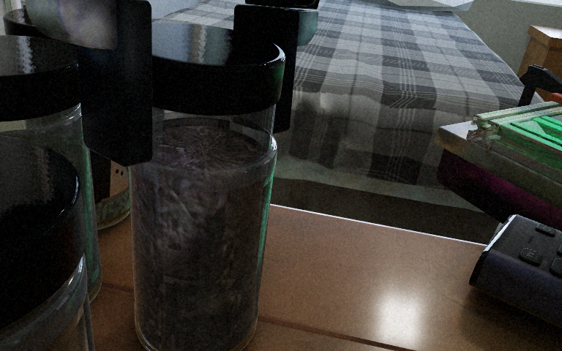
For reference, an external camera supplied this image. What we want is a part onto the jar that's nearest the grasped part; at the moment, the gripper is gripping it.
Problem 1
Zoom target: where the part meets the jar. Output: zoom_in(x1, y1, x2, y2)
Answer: zoom_in(80, 0, 390, 310)
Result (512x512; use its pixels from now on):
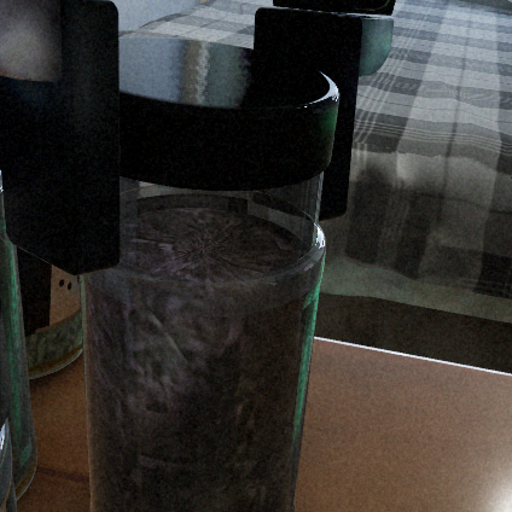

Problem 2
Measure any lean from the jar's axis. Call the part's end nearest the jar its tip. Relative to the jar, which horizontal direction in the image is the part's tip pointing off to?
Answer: Left

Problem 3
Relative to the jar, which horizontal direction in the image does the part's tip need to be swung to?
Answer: Right

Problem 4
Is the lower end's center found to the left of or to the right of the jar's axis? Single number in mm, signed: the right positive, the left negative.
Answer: -1

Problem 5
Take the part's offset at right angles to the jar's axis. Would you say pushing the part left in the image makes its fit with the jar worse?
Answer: Yes

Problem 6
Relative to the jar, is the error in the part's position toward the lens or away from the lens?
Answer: Away from the lens

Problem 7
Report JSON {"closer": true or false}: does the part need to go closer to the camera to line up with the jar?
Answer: {"closer": true}

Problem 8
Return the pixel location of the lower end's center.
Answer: [198, 140]

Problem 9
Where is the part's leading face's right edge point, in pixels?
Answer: [329, 153]

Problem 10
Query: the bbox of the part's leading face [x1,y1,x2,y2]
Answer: [57, 101, 330, 192]

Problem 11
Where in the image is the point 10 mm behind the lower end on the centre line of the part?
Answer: [202, 81]

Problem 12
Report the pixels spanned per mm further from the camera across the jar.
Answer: 2.3

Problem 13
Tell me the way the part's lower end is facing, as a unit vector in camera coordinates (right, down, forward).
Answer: [-0.15, 0.87, 0.47]

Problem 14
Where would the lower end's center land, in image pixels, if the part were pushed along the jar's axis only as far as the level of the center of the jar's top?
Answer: [196, 221]
